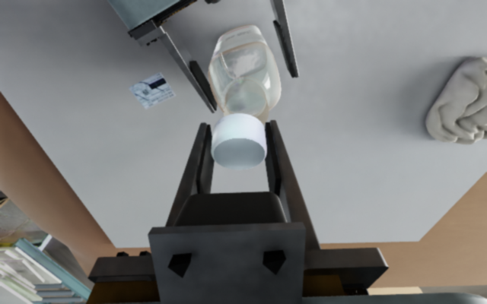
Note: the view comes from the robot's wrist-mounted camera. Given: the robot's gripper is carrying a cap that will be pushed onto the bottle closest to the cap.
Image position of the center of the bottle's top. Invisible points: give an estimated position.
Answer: (246, 113)
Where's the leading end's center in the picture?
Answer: (239, 133)
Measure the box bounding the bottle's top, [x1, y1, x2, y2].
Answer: [224, 91, 269, 132]
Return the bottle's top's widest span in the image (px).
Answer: 45
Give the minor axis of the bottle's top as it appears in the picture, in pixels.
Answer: 40
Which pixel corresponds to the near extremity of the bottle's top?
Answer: (246, 91)
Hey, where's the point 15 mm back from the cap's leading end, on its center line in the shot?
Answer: (239, 149)
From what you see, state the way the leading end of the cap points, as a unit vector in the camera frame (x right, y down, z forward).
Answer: [-0.02, -0.78, 0.63]
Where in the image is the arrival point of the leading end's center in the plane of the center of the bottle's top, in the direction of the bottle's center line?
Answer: (238, 126)
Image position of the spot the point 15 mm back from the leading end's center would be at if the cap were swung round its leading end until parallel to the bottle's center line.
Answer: (239, 145)
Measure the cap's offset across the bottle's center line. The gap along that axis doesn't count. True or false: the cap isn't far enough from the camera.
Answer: False
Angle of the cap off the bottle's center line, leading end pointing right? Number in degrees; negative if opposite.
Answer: 0.5
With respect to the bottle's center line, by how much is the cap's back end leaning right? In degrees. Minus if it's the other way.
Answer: -0.5
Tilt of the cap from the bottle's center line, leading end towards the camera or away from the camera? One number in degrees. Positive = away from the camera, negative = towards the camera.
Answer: -12.9
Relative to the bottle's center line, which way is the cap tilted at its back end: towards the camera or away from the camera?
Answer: away
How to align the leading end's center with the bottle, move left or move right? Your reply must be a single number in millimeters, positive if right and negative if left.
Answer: 6.0
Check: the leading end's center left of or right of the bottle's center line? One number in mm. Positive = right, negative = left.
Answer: -6.0
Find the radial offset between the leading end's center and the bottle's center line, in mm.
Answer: 12.4
